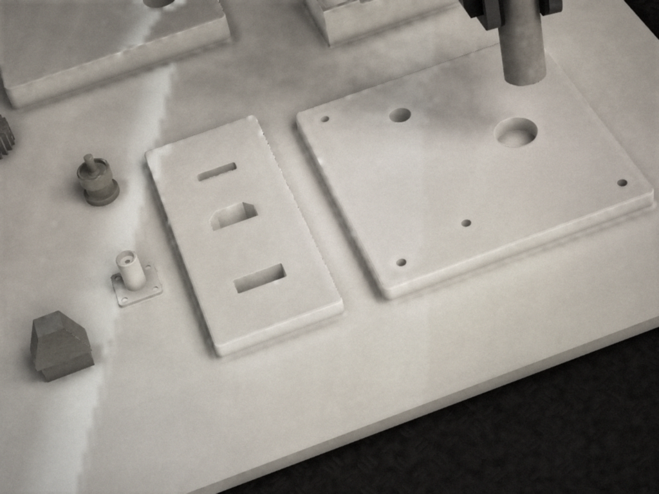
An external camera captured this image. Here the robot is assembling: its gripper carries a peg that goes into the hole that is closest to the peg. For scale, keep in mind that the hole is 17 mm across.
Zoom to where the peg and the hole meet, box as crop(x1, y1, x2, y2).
crop(429, 0, 659, 230)
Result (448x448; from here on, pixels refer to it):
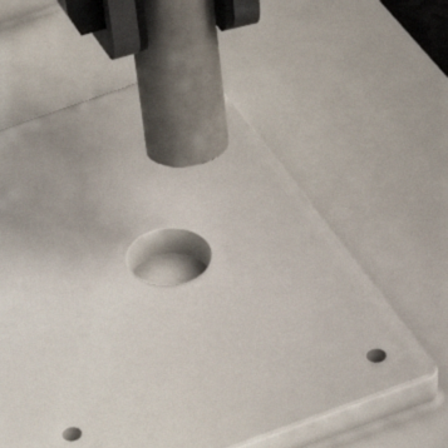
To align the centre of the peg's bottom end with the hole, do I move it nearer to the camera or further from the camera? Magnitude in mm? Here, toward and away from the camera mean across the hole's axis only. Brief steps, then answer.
Bottom at (187,148), hole at (168,256)
Gap along the axis ≈ 30.6 mm
Pushed straight in, it lands at (194,262)
Its miss has a component of 8.8 px nearer to the camera
Scale that way ≈ 3.3 px/mm
Offset = 8.8 / 3.3 = 2.7 mm
Answer: further, 2.7 mm
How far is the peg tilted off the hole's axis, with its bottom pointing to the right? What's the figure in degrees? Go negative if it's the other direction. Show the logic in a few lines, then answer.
Bottom at (187,148)
30 mm back along its center line: (171,9)
If it were straight, that would be at (180,26)
The difference has a component of 7.9 px to the left
At about 5.35 px/mm, that's 7.9 / 5.35 = 1.5 mm
Its tail end leans asin(1.5 / 30) = 3° that way, so its bottom points to the right
Answer: 3
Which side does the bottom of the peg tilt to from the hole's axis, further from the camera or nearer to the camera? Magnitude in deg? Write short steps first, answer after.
Bottom at (187,148)
30 mm back along its center line: (171,9)
If it were straight, that would be at (180,26)
The difference has a component of 21.5 px further from the camera
At about 3.25 px/mm, that's 21.5 / 3.25 = 6.6 mm
Its tail end leans asin(6.6 / 30) = 13° that way, so its bottom points nearer to the camera
Answer: nearer, 13 degrees
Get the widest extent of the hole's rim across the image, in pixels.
84 px
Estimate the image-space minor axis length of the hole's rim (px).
56 px
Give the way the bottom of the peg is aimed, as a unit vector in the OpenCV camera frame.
[0.19, 0.82, 0.55]
